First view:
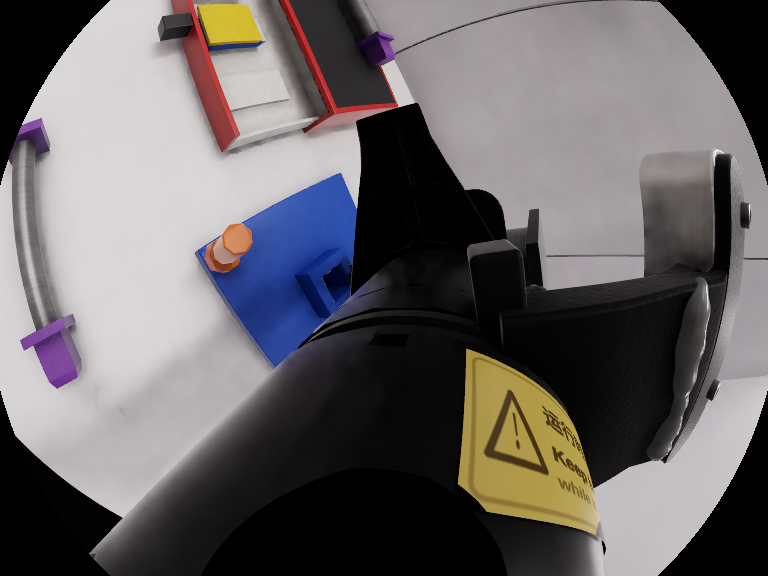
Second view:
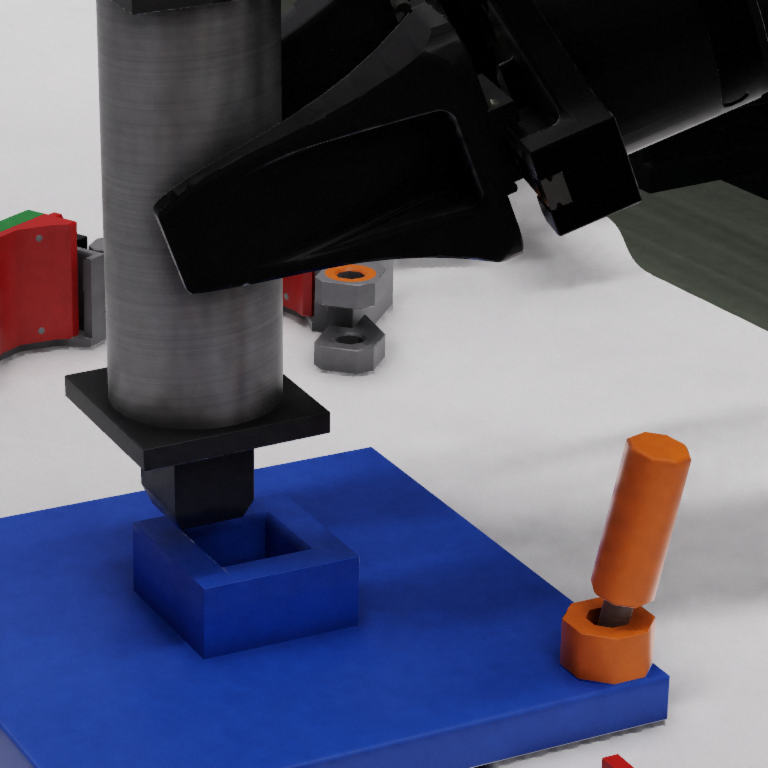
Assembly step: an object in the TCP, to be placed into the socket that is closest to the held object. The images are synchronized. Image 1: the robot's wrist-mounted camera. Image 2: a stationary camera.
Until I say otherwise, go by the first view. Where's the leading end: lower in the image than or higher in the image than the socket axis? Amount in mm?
2.1 mm higher

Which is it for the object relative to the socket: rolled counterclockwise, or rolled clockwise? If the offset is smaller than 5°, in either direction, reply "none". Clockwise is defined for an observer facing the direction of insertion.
none

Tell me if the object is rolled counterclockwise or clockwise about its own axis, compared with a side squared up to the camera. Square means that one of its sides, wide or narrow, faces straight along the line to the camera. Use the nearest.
counterclockwise

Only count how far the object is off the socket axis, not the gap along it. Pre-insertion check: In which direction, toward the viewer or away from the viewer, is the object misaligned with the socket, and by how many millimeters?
Away from the viewer, 10.9 mm

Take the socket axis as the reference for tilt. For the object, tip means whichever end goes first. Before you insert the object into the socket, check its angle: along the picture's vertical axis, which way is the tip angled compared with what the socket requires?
Down

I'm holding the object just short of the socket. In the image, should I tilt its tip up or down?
Up

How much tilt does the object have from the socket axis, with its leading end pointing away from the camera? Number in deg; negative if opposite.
-1

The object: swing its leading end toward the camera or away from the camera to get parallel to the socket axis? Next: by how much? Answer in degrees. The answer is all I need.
1° away
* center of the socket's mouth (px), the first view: (338, 282)
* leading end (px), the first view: (355, 278)
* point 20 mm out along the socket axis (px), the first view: (357, 281)
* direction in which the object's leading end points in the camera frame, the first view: [-0.79, 0.04, 0.61]
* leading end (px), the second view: (197, 510)
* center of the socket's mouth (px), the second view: (245, 538)
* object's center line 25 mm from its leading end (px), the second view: (196, 412)
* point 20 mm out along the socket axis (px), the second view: (245, 460)
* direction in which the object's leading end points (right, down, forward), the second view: [-0.01, 0.92, 0.40]
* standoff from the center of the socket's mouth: 7.6 mm
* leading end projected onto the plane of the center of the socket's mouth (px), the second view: (197, 540)
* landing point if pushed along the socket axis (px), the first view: (348, 279)

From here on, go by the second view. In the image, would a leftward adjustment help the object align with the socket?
No

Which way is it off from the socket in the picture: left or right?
Left
